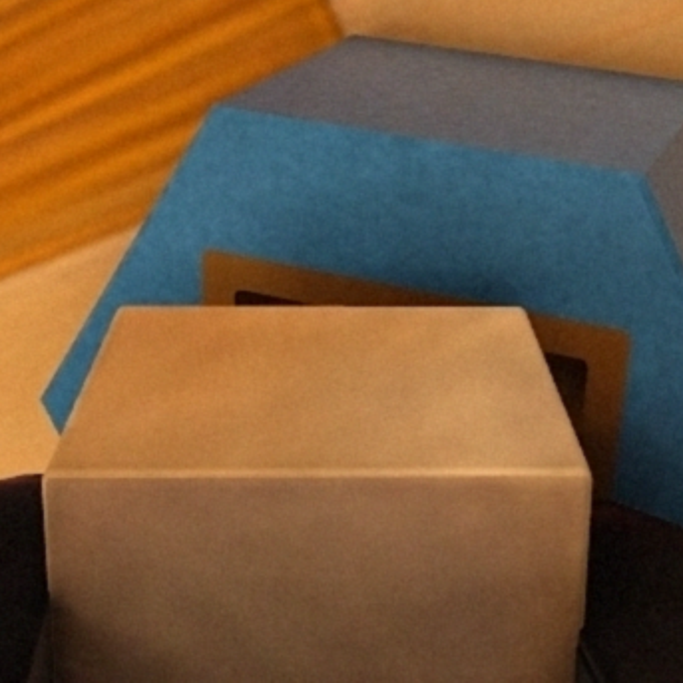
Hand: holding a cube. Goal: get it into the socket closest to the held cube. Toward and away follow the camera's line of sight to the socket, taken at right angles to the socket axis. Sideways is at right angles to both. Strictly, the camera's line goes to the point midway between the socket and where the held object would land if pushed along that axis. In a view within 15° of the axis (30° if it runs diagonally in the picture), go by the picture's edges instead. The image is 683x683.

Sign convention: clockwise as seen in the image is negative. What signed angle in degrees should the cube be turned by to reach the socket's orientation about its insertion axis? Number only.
-3
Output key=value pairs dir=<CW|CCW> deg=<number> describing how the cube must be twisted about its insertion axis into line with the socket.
dir=CW deg=3
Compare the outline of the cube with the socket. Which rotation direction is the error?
Counterclockwise
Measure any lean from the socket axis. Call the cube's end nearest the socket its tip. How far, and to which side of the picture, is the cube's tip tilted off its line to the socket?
16° to the left
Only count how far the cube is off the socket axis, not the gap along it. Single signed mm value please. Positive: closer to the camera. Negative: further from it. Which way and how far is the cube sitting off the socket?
7.6
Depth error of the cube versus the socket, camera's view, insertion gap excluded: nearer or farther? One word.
nearer
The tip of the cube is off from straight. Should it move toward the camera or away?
toward
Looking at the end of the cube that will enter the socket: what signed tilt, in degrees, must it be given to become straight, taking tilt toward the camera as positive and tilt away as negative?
18°
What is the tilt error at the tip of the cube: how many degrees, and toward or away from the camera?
18° away from the camera
